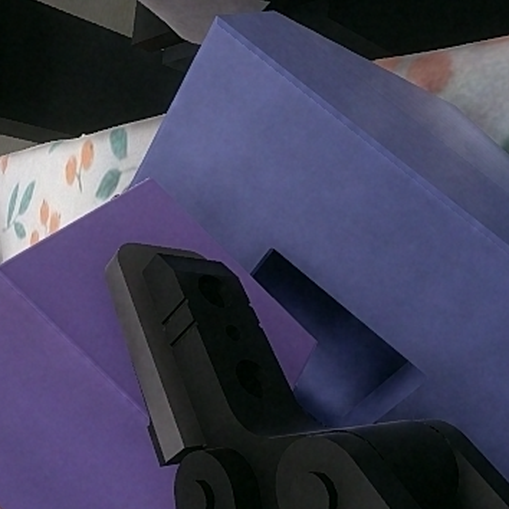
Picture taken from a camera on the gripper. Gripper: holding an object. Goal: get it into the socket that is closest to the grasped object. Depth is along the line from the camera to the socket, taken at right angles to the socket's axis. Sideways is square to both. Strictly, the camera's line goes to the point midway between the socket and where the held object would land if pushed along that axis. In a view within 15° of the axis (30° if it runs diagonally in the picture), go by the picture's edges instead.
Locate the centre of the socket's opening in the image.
(290, 372)
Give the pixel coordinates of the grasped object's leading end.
(173, 326)
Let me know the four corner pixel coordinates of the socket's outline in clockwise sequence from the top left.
(270, 246), (433, 378), (307, 475), (177, 366)
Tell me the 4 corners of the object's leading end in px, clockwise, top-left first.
(150, 175), (323, 343), (190, 444), (54, 312)
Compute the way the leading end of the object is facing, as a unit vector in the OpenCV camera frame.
[0.43, -0.47, 0.78]
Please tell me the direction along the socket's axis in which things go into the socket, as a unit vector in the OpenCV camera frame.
[0.44, -0.45, 0.77]
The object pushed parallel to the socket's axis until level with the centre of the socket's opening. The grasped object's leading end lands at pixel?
(216, 284)
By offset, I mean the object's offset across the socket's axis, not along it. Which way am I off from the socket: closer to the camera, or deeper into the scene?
Closer to the camera.
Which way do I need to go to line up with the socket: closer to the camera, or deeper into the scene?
Deeper into the scene.
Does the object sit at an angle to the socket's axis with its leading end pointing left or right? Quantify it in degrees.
1 deg left
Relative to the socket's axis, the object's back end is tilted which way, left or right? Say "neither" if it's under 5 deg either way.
neither
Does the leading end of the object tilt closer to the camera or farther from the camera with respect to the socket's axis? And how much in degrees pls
0 deg
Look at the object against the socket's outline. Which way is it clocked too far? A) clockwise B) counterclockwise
A
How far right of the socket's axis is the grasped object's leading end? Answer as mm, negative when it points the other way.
-31.5
